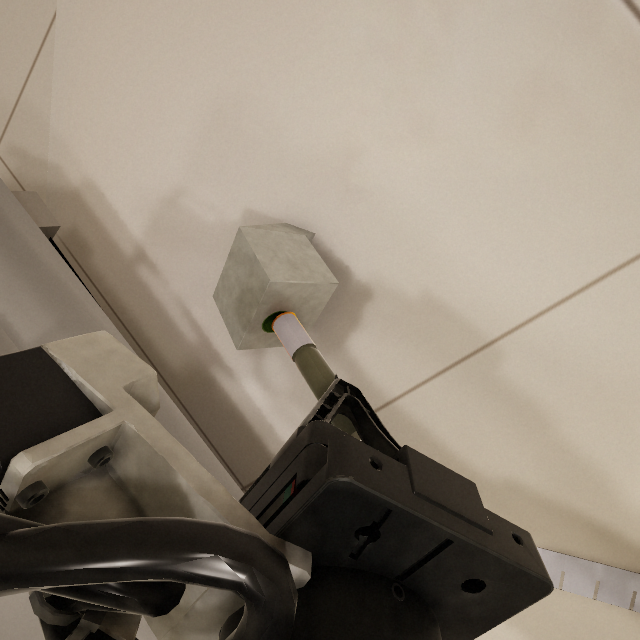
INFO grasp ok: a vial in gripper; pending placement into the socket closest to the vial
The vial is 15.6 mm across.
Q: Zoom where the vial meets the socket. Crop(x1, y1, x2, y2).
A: crop(240, 270, 380, 410)
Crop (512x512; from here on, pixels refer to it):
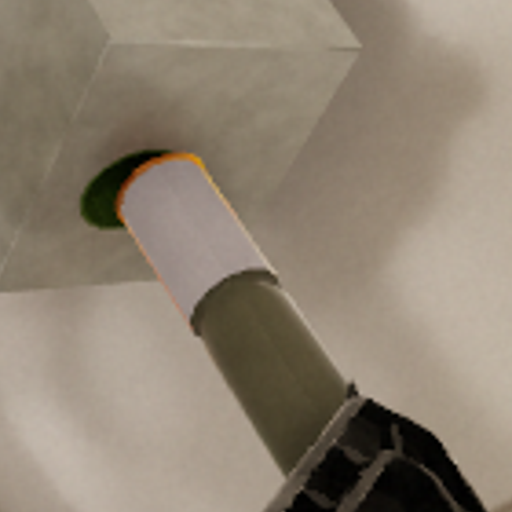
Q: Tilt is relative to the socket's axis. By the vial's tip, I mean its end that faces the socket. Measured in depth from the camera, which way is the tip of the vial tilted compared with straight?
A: Away from the camera
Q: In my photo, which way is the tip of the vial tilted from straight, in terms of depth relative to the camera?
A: Away from the camera
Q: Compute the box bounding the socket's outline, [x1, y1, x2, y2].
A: [84, 151, 183, 226]
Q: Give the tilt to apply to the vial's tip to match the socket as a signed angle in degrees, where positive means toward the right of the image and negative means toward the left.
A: +3°
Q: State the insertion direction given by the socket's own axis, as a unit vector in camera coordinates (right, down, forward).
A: [-0.45, -0.72, 0.53]
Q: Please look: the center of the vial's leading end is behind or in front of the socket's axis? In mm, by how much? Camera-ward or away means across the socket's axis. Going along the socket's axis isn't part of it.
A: In front, 1.7 mm
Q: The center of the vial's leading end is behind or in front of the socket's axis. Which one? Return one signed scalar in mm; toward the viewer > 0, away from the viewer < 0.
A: 1.7
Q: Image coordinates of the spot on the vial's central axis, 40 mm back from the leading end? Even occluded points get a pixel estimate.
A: [281, 375]
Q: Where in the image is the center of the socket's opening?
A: [134, 189]
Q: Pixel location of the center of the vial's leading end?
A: [161, 190]
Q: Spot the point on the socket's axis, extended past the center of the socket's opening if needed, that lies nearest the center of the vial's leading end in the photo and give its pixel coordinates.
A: [143, 207]
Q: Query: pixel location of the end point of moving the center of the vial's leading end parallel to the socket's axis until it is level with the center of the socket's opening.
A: [151, 173]
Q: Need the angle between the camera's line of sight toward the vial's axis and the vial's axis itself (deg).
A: 51°
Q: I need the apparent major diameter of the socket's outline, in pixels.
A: 109 px
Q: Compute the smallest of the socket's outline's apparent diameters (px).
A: 62 px
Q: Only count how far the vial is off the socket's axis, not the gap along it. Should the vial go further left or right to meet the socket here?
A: left
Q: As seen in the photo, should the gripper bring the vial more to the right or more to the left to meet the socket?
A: It should bring it more to the left.
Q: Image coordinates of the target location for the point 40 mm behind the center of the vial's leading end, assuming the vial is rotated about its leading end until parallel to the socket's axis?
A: [273, 391]
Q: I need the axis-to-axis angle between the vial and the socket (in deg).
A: 5°
